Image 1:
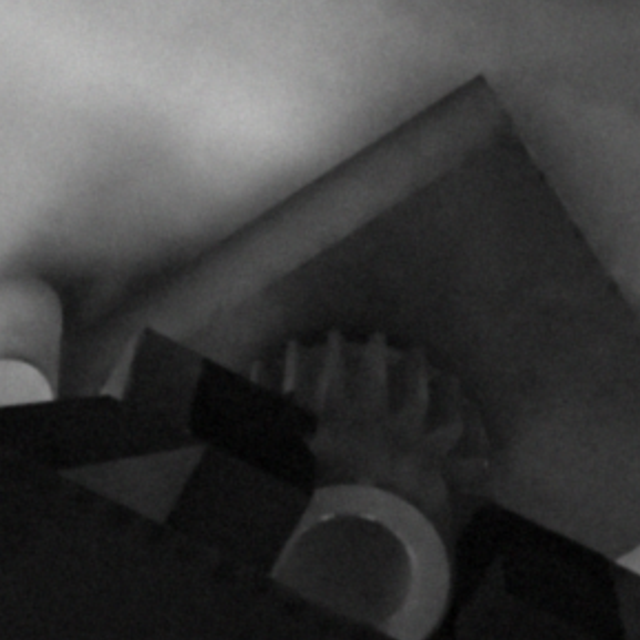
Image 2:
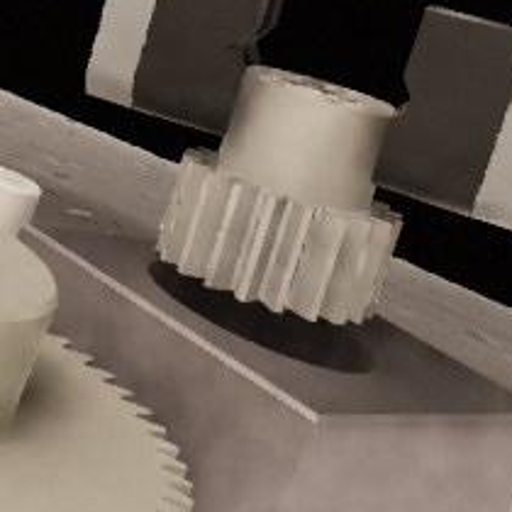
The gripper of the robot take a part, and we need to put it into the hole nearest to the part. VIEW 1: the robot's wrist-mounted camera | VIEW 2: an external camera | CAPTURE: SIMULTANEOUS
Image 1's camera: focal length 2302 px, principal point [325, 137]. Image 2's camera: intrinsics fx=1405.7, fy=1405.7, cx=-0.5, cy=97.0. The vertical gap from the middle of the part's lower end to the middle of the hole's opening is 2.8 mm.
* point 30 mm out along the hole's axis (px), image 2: [379, 36]
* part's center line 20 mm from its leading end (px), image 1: [348, 574]
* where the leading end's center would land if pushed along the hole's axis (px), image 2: [251, 303]
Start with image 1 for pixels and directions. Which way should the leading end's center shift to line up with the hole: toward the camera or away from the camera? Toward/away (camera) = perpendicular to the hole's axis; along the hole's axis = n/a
away
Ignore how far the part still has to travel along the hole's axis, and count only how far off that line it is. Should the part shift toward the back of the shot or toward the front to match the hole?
Toward the back
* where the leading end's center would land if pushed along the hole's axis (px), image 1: [345, 446]
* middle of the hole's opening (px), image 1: [346, 479]
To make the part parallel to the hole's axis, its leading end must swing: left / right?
left
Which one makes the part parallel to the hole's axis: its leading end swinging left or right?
left
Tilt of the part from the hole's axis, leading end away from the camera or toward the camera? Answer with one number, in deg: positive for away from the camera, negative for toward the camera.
2
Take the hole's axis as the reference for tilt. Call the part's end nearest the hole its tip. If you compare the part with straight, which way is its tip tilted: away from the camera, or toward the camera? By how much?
Away from the camera, 2 degrees
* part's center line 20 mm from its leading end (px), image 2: [320, 92]
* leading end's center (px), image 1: [349, 461]
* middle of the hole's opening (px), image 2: [260, 313]
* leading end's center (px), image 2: [261, 279]
